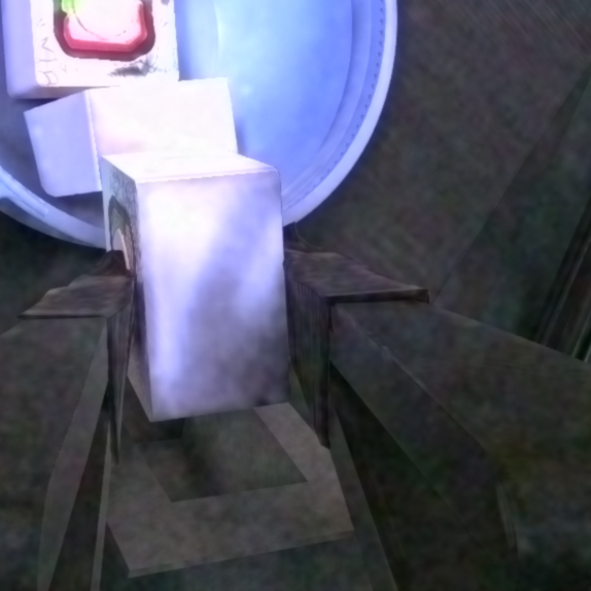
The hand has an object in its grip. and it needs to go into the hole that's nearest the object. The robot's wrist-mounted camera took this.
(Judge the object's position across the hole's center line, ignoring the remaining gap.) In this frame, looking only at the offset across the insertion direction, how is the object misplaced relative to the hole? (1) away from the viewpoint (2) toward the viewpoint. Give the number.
1

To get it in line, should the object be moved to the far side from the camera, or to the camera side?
To the camera side, 1.7 mm.

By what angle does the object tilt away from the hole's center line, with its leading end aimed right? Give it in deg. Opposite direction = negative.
15

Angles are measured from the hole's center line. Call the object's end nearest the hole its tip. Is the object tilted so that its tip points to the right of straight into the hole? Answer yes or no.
yes

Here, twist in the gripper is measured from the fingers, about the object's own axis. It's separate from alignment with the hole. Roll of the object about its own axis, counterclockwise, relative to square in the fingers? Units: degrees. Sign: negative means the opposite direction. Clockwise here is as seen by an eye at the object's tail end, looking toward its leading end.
10

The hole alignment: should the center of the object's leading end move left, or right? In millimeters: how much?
0.4 mm right

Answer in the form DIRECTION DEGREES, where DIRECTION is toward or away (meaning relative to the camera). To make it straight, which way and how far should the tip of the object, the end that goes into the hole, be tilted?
away 10

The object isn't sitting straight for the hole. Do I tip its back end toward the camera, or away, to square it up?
Toward

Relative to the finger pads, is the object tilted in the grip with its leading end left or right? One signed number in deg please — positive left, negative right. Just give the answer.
-1

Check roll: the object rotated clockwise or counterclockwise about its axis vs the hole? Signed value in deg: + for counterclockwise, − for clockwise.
-12

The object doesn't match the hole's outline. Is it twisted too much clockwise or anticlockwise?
clockwise

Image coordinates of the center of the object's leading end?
(193, 374)

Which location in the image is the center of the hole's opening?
(188, 412)

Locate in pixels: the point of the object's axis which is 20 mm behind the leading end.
(186, 260)

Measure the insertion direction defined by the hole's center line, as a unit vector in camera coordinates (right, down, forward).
[-0.17, 0.93, 0.32]

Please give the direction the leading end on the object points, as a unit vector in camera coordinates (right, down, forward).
[0.06, 0.99, 0.12]

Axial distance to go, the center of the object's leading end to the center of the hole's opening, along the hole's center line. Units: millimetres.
6.4 mm

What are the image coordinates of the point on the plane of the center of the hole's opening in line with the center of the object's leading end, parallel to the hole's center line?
(186, 406)

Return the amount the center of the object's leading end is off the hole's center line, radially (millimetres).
1.7
